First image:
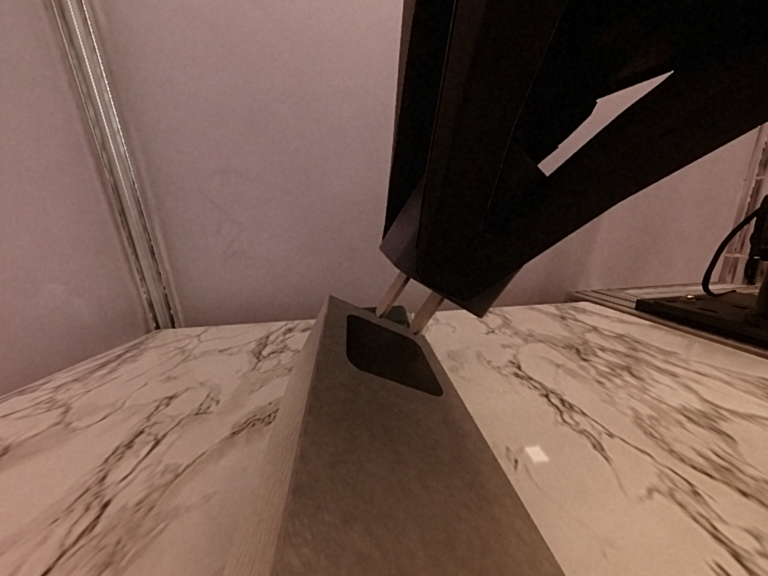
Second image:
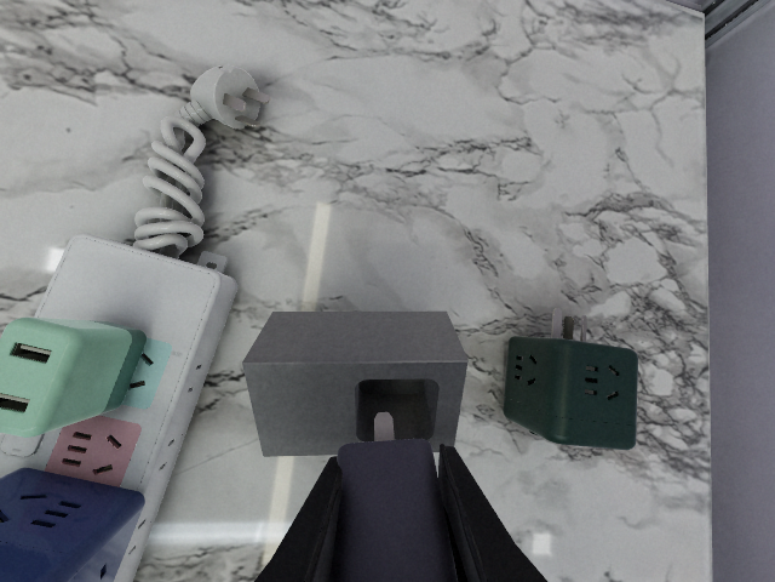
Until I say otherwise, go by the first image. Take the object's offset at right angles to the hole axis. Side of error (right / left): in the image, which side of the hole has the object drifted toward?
Left
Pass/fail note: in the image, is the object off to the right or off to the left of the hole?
Off to the left
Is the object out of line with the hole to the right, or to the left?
left
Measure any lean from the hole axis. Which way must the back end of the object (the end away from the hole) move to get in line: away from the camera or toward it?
Toward it
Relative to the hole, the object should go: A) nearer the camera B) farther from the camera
B
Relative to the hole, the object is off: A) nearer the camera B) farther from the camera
A
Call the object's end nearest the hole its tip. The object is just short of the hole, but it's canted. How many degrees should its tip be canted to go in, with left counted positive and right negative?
-3°
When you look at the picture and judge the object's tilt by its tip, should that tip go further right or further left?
The tip should go further right.
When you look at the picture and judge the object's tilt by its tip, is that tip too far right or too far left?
The tip is too far left.
